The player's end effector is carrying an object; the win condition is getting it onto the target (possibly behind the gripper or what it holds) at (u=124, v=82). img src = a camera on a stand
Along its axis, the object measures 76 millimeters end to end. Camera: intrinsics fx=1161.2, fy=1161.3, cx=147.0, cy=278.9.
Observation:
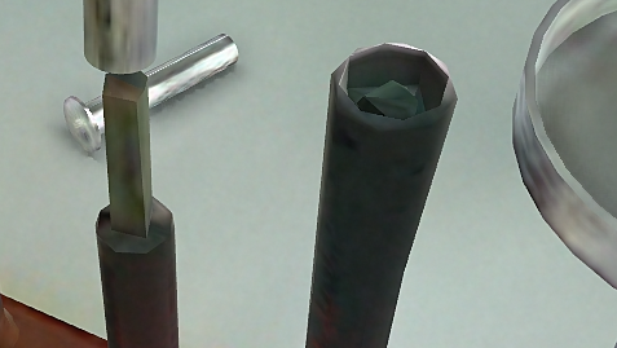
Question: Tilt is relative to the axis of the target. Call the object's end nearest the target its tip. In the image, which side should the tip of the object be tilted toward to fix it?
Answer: Right

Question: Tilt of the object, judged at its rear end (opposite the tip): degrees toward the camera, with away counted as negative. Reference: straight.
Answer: -7°

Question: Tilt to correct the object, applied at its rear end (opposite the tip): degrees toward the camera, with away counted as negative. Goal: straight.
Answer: 7°
